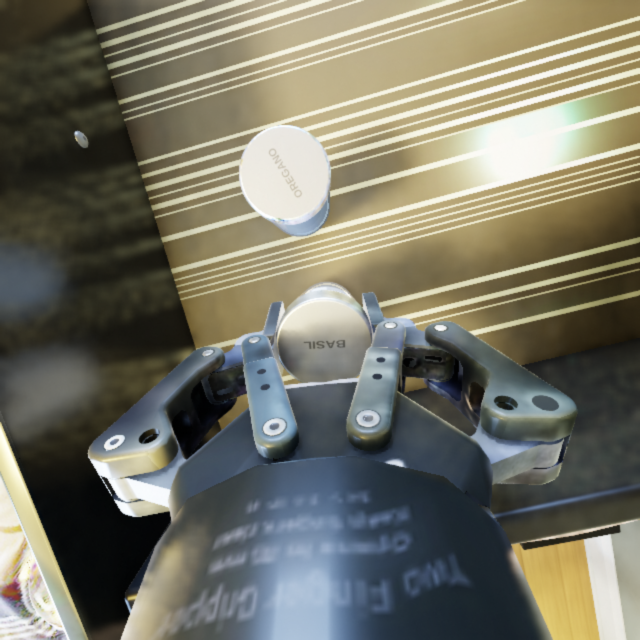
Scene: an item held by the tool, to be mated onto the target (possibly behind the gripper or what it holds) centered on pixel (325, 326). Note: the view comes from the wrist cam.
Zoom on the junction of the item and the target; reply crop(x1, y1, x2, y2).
crop(230, 230, 380, 380)
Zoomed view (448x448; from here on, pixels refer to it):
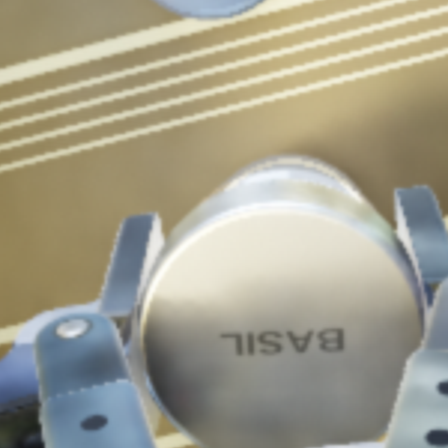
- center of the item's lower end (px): [283, 310]
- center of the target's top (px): [284, 288]
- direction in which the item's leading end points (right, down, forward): [0.03, -0.35, 0.94]
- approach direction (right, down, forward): [0.03, -0.14, 0.99]
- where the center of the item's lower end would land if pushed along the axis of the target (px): [285, 288]
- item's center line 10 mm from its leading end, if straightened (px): [282, 322]

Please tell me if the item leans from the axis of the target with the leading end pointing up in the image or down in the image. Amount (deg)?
12° up

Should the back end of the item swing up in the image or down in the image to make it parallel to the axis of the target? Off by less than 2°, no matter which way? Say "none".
up

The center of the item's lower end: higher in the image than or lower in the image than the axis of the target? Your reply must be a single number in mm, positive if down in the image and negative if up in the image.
0.0
